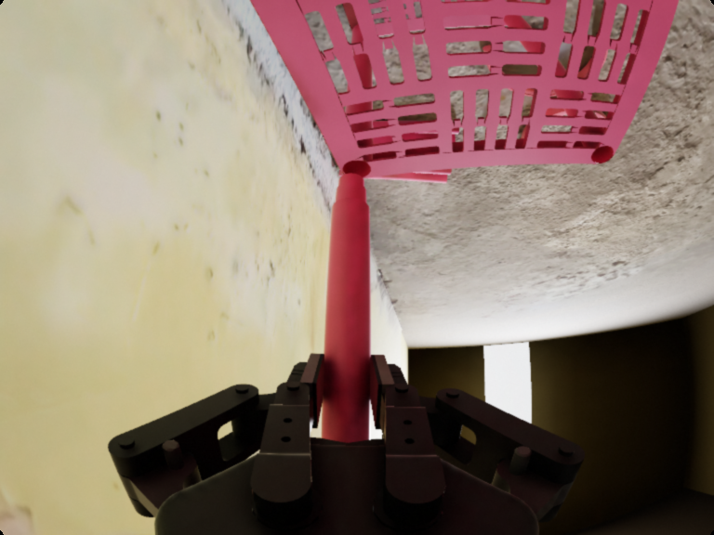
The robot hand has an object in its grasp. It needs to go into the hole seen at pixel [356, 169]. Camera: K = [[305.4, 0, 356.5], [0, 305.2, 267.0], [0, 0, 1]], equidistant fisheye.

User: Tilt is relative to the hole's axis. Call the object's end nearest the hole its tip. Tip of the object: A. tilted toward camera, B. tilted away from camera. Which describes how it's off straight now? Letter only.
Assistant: B

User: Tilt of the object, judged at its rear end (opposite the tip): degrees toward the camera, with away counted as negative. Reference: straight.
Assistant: 5°

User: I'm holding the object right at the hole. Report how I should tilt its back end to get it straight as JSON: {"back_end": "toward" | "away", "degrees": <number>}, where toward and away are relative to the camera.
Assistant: {"back_end": "away", "degrees": 5}

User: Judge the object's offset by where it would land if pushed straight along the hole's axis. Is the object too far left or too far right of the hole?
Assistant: left

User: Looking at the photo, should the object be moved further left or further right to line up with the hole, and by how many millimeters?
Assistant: Further right, 3.6 mm

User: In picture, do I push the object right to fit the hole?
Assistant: Yes

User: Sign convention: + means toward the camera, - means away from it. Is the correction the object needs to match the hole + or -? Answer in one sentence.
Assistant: The correction is -.

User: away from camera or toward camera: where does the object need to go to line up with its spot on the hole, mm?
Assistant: away from camera, 9.5 mm

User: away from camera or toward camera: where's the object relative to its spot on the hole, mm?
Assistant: toward camera, 9.5 mm
